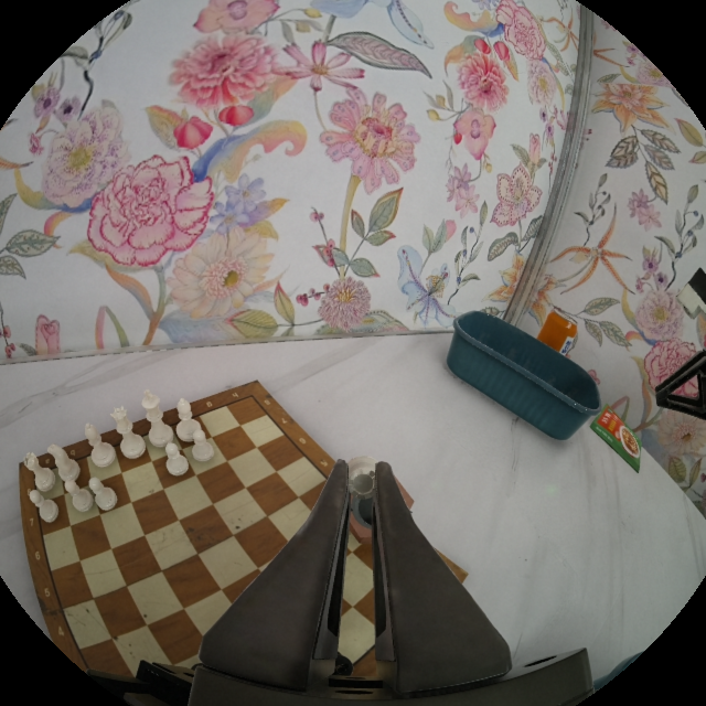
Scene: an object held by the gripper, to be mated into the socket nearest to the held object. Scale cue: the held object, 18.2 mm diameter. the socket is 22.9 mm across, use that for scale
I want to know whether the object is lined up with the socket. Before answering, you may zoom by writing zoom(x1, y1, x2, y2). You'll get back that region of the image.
zoom(270, 410, 420, 560)
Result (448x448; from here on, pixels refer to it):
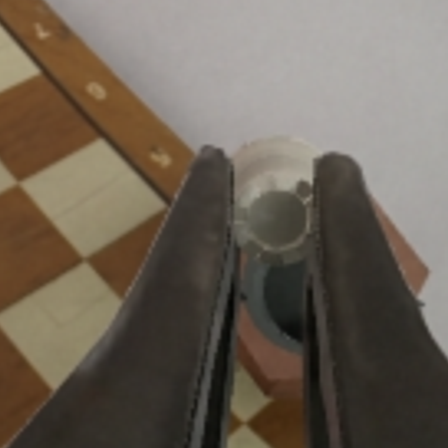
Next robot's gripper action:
Swing the object's tail end 6.0° to the left and 17.4° toward the top of the picture, pivoting on its leading end. Shift the object 3.0 mm to the right and 9.4 mm toward the bottom of the picture. Then push it straight in.
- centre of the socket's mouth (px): x=317, y=283
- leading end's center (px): x=277, y=197
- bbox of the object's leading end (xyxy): [214, 135, 341, 258]
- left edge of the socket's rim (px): x=253, y=285
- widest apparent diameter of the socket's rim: 129 px
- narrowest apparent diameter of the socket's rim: 121 px
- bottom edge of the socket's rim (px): x=319, y=345
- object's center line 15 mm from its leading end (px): x=277, y=209
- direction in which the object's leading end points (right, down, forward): [0.03, 0.32, 0.95]
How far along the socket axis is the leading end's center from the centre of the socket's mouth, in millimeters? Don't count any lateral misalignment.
Hard to tell from nearly end-on: probably 26 to 43 mm. A look from the side would help.
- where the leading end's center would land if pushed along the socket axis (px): x=300, y=234
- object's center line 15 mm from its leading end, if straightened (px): x=264, y=175
